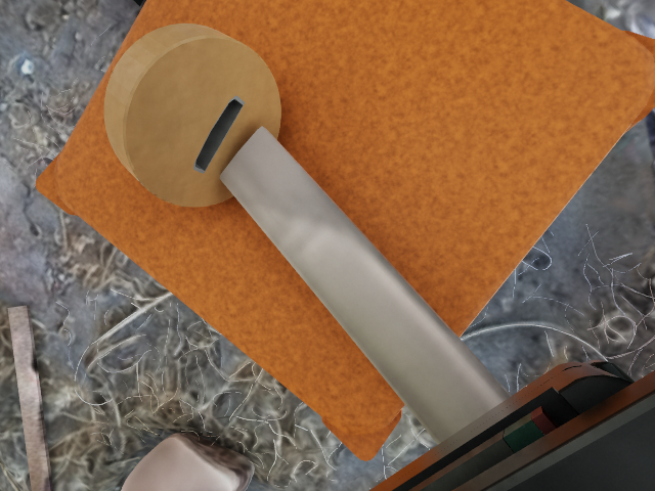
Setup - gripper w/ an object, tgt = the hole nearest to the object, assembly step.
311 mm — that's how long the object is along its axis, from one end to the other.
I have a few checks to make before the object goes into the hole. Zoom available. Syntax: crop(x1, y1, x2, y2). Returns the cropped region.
crop(130, 30, 470, 370)
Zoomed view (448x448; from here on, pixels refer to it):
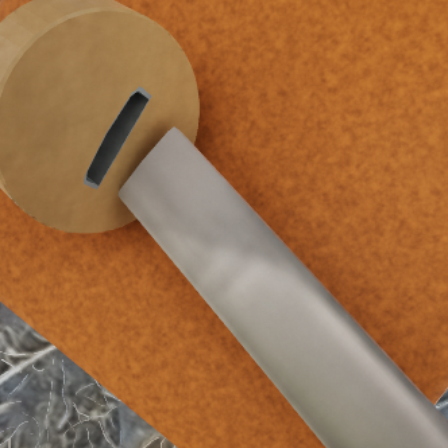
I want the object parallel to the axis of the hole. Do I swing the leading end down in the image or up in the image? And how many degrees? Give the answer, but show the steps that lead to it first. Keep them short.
Leading end at (147, 162)
50 mm back along its center line: (248, 280)
If it were straight, that would be at (263, 247)
The difference has a component of 36.9 px down in the image
At about 3.63 px/mm, that's 36.9 / 3.63 = 10.2 mm
Its back end leans asin(10.2 / 50) = 12° that way, so its leading end points up in the image
So: Down, 12 degrees
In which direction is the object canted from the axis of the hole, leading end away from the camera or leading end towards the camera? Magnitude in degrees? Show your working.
If it were straight, the object would be seen about 45° from end-on
It's seen about 56° from end-on
Its back end leans 56 - 45 = 11° away from the camera, so its leading end points towards the camera
So: Towards, 11 degrees
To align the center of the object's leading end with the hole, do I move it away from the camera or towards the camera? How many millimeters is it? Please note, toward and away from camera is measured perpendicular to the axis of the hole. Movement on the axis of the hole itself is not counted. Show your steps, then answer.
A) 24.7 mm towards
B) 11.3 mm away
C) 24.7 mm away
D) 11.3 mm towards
Leading end at (147, 162), hole at (115, 138)
Gap along the axis ≈ 3.9 mm
Pushed straight in, it lands at (139, 157)
Its miss has a component of 30.4 px away from the camera
Scale that way ≈ 2.69 px/mm
Offset = 30.4 / 2.69 = 11.3 mm
So: D
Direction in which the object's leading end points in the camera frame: [-0.64, -0.74, 0.21]
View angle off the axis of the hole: 40 degrees
